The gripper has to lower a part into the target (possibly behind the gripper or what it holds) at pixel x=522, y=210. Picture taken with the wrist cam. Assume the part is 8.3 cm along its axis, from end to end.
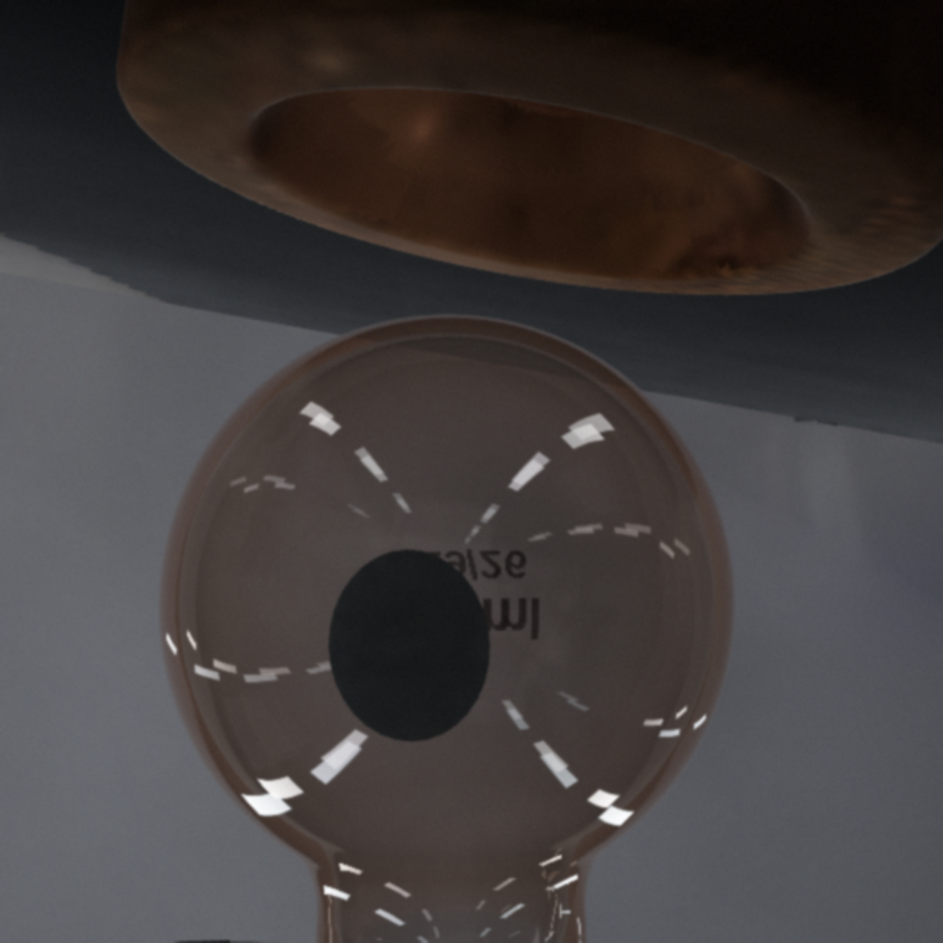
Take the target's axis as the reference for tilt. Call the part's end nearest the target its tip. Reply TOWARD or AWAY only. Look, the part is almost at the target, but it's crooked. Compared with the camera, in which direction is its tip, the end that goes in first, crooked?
AWAY
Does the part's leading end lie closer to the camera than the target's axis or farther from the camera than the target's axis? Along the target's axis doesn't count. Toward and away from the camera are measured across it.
Closer
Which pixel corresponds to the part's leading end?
[447, 328]
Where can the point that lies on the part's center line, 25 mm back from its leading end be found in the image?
[449, 588]
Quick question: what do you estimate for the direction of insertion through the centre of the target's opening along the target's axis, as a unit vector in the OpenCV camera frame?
[0.17, -0.98, -0.07]
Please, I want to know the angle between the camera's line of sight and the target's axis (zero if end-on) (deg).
76
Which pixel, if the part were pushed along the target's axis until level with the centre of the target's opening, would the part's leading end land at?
[472, 182]
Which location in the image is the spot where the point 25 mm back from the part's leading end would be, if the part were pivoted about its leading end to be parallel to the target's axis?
[403, 579]
